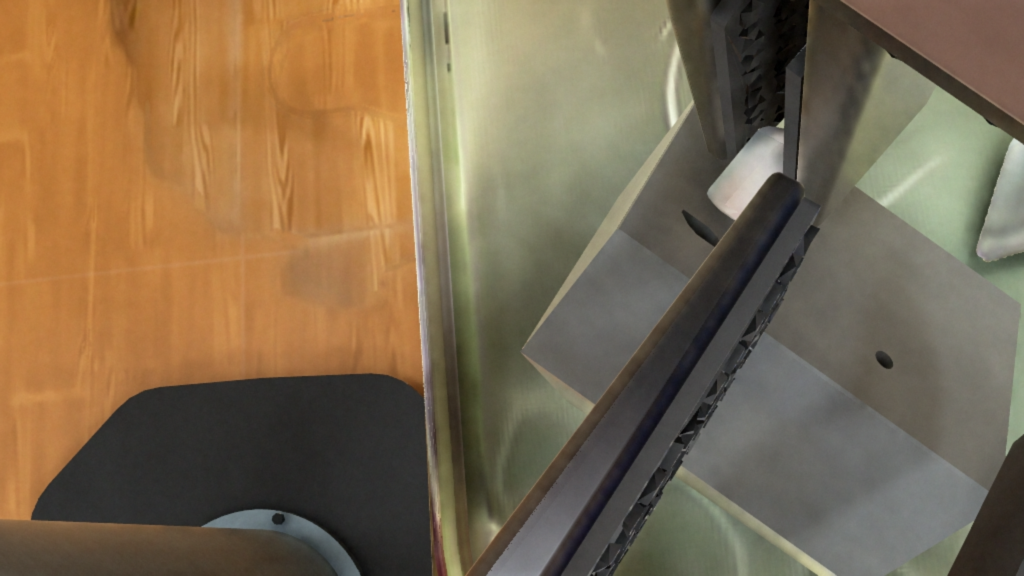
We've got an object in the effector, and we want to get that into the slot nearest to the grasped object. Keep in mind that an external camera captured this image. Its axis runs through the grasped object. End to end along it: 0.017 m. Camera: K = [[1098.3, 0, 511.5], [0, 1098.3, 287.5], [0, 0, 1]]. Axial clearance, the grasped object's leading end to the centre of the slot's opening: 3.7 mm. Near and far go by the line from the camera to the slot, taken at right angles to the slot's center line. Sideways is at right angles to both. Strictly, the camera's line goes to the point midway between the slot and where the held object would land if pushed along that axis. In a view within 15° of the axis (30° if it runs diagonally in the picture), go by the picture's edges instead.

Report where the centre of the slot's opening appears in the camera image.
(702, 230)

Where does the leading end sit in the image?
(722, 210)

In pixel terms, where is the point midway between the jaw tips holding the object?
(815, 121)

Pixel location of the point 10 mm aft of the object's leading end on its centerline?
(761, 164)

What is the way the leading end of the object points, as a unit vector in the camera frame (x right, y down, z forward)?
[-0.41, 0.60, 0.69]

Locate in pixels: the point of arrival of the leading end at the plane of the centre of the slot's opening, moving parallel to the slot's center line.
(708, 226)

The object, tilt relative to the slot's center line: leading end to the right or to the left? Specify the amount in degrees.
right, 1°

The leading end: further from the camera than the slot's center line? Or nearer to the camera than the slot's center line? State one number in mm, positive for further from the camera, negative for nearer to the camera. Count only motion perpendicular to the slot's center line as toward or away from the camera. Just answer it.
+1.7

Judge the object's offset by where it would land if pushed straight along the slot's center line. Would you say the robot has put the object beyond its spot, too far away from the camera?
Yes

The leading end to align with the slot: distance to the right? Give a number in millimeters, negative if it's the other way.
-0.3
